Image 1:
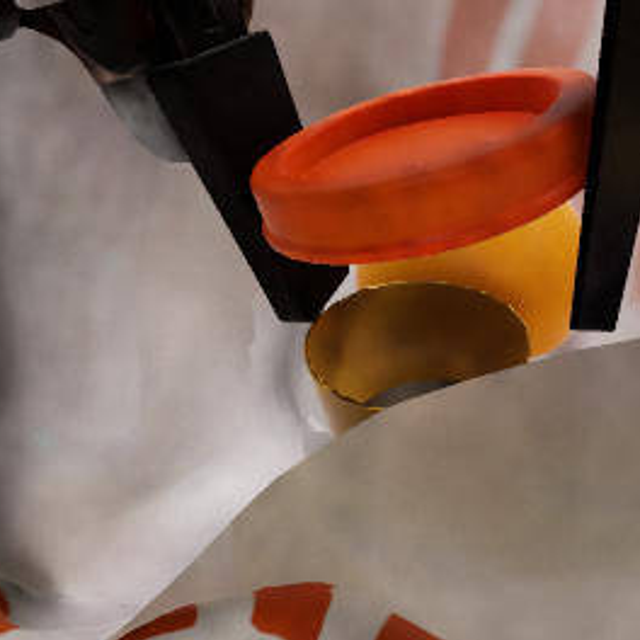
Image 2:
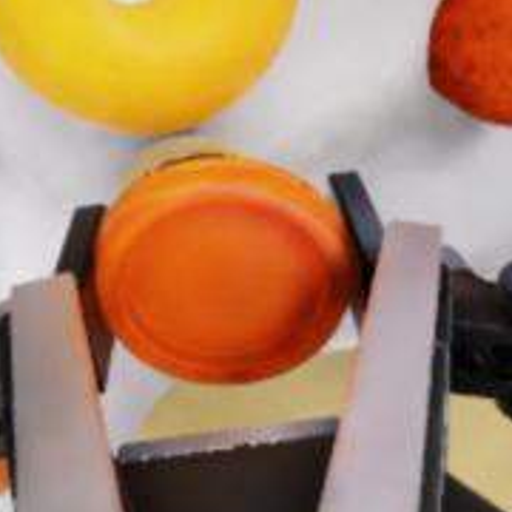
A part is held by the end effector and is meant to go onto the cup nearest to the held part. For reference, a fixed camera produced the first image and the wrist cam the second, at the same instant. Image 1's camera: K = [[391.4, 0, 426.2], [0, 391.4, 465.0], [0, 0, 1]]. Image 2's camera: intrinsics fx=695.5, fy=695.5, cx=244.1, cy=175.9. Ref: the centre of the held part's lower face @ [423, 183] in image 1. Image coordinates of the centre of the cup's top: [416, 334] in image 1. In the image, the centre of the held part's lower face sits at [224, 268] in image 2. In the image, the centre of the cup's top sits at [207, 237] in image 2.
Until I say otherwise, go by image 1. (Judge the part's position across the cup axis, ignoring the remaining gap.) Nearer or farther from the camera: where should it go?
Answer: nearer
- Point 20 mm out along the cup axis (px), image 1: [410, 224]
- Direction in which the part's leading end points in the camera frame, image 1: [0.21, 0.60, 0.77]
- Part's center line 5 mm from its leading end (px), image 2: [224, 282]
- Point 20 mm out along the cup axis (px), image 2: [220, 278]
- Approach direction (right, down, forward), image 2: [-0.19, -0.35, 0.92]
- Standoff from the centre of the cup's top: 24.2 mm
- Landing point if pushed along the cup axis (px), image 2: [207, 219]
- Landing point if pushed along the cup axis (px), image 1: [428, 322]
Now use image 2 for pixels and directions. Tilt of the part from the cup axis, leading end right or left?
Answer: Right
